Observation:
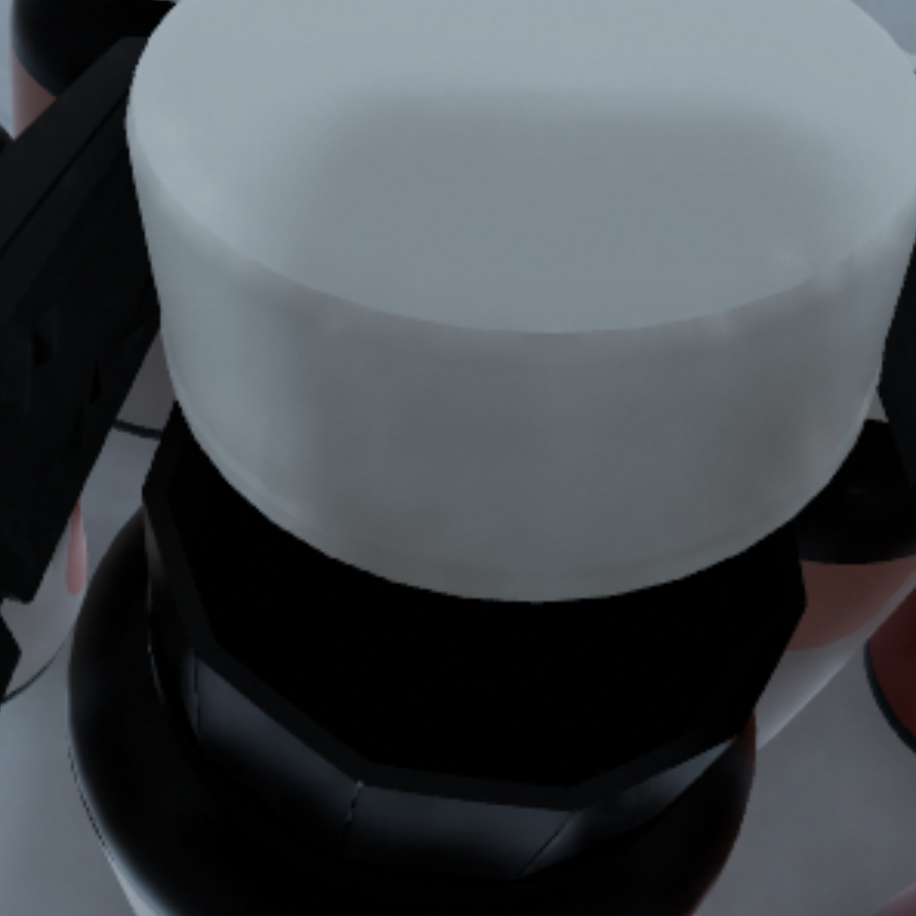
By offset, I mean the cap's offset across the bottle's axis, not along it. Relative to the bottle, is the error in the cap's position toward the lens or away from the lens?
Away from the lens
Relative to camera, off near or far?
Far
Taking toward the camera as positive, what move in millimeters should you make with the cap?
12.9 mm
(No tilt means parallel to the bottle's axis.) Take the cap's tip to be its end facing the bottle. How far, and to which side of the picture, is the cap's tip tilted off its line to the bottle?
11° to the right
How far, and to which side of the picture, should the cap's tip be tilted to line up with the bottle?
11° to the left
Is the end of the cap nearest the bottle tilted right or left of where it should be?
right
